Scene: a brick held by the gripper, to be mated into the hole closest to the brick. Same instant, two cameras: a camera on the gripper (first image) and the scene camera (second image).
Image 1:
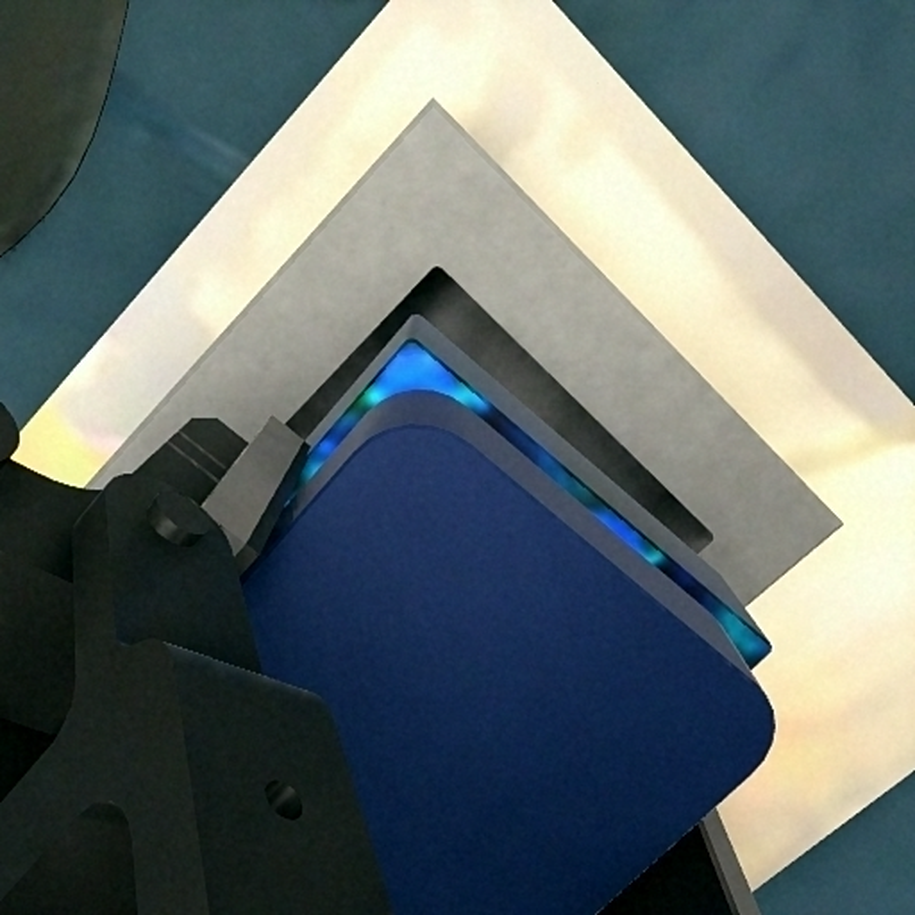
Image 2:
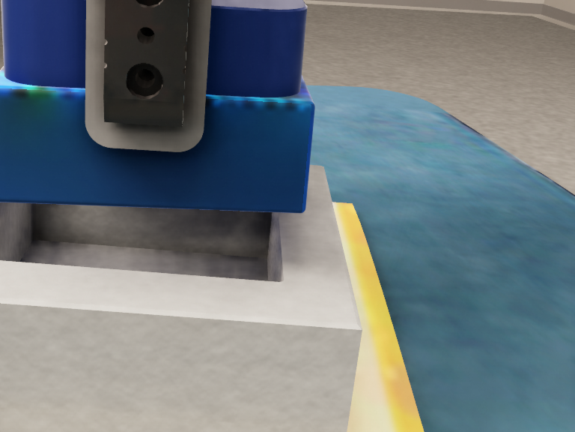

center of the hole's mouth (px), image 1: (442, 542)
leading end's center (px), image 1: (439, 595)
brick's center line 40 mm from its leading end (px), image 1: (437, 748)
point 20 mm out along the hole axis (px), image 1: (441, 596)
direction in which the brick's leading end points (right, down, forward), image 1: [-0.02, -0.29, 0.96]
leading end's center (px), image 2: (157, 158)
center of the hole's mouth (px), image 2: (141, 210)
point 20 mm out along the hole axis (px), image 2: (145, 129)
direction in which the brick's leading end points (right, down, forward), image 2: [-0.08, 0.92, 0.38]
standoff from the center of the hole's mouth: 13 mm
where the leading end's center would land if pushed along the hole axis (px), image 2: (154, 208)
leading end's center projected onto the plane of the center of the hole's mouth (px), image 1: (440, 561)
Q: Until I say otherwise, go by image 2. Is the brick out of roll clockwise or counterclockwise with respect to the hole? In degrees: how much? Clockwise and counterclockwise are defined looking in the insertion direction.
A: counterclockwise, 3.1°
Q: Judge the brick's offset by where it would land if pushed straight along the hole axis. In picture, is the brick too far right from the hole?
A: Yes
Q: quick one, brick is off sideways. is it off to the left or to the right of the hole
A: to the right
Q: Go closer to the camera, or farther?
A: Closer.
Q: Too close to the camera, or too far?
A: Too far.
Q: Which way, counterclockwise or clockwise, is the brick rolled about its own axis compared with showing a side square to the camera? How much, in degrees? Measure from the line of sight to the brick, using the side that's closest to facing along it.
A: clockwise, 2.1°
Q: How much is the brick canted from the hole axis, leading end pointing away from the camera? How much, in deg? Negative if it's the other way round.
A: 0.6
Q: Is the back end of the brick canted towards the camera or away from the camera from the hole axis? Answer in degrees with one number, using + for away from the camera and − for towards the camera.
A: -0.6
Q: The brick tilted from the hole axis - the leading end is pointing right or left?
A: right
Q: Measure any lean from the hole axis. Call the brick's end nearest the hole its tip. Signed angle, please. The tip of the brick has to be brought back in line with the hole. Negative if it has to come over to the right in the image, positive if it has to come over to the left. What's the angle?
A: 1.6°
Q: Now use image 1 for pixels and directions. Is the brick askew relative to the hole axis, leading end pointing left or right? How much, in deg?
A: left, 0.5°
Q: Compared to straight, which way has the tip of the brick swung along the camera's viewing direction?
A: Away from the camera
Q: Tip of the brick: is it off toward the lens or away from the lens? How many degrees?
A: Away from the lens, 1.7°
